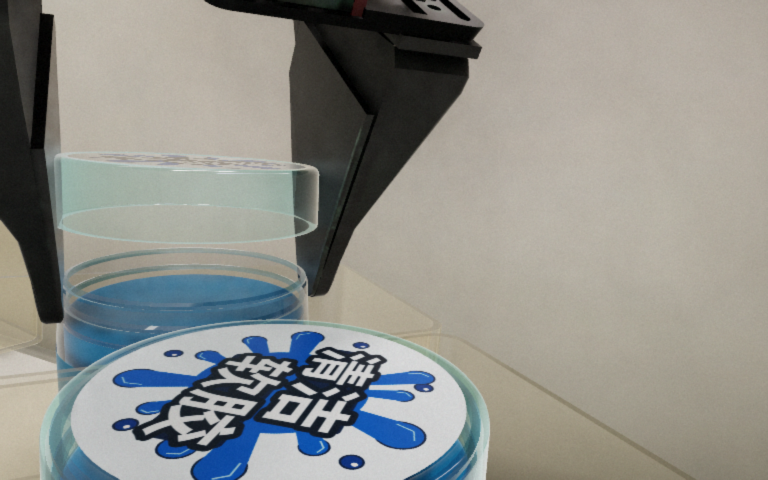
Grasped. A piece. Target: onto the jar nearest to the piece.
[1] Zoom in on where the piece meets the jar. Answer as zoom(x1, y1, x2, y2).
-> zoom(0, 30, 430, 460)
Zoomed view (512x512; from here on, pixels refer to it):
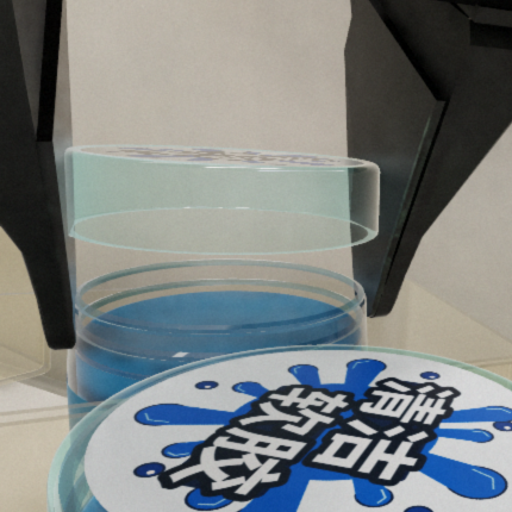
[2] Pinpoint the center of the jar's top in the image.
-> [227, 286]
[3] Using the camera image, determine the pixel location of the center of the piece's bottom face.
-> [230, 226]
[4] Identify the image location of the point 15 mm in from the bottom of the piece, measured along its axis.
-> [230, 159]
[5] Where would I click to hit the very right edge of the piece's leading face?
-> [375, 229]
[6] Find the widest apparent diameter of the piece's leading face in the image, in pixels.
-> 317 px
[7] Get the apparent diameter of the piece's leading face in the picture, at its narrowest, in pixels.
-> 48 px
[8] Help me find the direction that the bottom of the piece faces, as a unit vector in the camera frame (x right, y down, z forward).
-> [-0.07, 0.98, 0.17]
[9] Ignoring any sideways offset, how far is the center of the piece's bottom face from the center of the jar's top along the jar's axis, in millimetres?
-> 14.5 mm
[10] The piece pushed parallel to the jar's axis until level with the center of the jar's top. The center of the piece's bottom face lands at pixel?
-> [230, 289]
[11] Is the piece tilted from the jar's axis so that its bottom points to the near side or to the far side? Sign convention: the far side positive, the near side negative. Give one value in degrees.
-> -1
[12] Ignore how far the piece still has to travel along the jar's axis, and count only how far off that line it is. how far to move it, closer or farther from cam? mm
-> farther, 3.1 mm
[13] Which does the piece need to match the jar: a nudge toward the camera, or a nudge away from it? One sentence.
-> It needs a nudge away from the camera.
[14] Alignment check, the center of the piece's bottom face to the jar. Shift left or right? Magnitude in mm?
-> Left, 0.5 mm
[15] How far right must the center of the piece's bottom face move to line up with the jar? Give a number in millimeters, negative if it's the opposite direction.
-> -0.5
